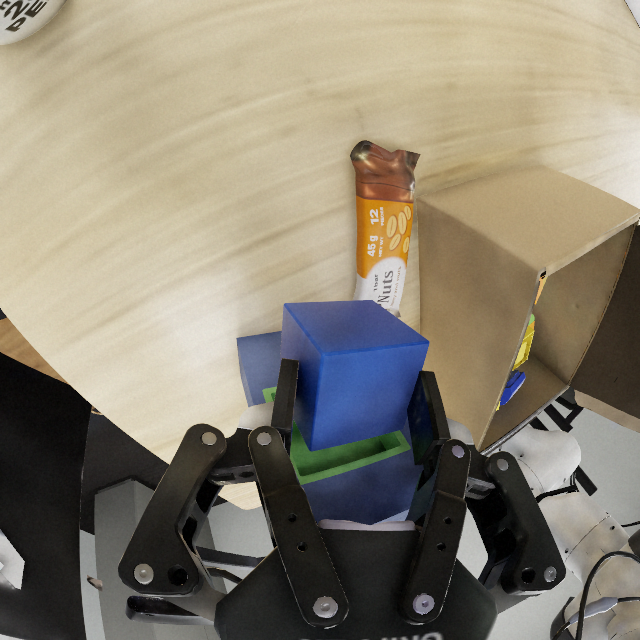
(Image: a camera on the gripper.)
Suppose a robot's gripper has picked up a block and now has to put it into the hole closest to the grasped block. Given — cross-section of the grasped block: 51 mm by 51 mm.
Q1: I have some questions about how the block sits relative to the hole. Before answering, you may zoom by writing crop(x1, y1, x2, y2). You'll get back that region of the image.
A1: crop(170, 220, 460, 510)
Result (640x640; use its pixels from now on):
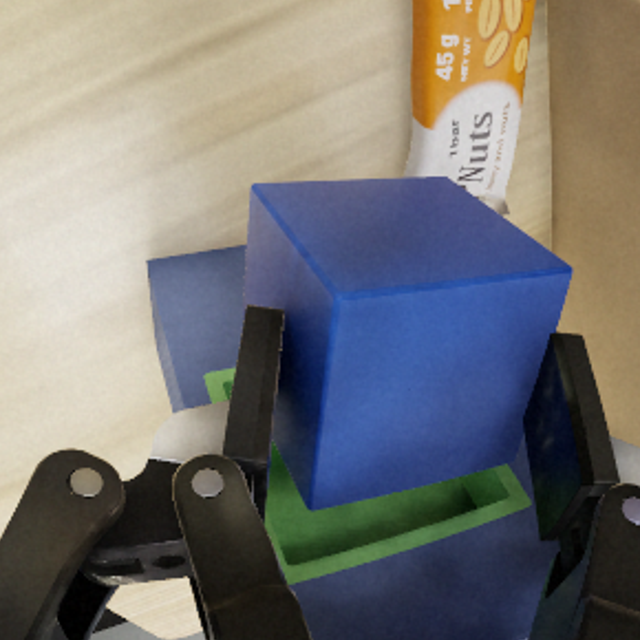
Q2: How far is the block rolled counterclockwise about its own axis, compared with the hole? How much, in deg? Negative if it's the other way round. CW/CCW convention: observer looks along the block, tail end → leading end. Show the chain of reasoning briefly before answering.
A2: Across its leading end, its midline runs from (268, 434) to (461, 399)
Matched to the hole, that would run from (268, 434) to (461, 400)
So it's rolled about 0°
=> 0
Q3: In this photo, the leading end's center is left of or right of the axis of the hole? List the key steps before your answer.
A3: Leading end at (371, 417), hole at (360, 440)
Gap along the axis ≈ 9.9 mm
Pushed straight in, it lands at (366, 442)
Its miss has a component of 6.1 px right
Scale that way ≈ 4.03 px/mm
Offset = 6.1 / 4.03 = 1.5 mm
=> Right
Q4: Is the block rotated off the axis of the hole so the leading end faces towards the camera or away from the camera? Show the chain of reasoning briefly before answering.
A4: If it were straight, the block would be seen about 39° from end-on
It's seen about 52° from end-on
Its tail end leans 52 - 39 = 13° away from the camera, so its leading end points towards the camera
=> Towards
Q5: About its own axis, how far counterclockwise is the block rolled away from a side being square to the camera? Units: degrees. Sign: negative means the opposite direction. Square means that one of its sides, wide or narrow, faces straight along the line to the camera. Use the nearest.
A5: +31
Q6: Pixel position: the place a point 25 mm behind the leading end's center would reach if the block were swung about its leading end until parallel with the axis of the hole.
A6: (384, 345)
